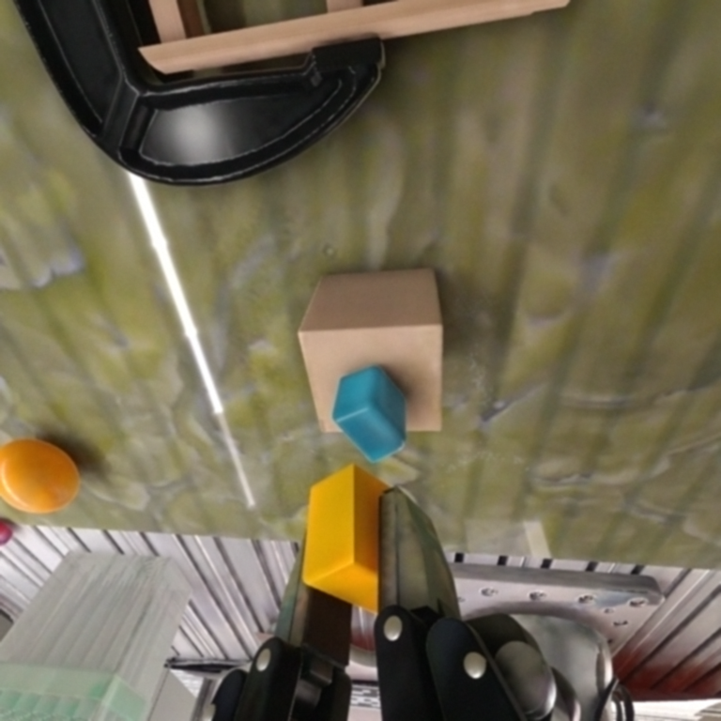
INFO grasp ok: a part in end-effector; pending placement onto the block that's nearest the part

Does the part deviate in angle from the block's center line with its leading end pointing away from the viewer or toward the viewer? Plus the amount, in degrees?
2° toward
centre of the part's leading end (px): [365, 493]

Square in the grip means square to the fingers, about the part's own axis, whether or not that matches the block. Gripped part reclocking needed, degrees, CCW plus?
-6°

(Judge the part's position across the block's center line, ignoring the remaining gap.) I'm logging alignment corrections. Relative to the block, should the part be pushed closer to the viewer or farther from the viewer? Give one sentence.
It should be pushed farther from the viewer.

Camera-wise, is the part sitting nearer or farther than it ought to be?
nearer
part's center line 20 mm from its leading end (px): [366, 552]
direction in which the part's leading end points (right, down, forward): [-0.02, -0.62, 0.78]
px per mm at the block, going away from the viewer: 1.7

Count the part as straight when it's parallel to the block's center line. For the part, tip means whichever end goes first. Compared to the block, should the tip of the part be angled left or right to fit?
Right.

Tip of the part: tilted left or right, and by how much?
Left by 6°
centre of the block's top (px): [371, 436]
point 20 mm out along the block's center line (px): [368, 478]
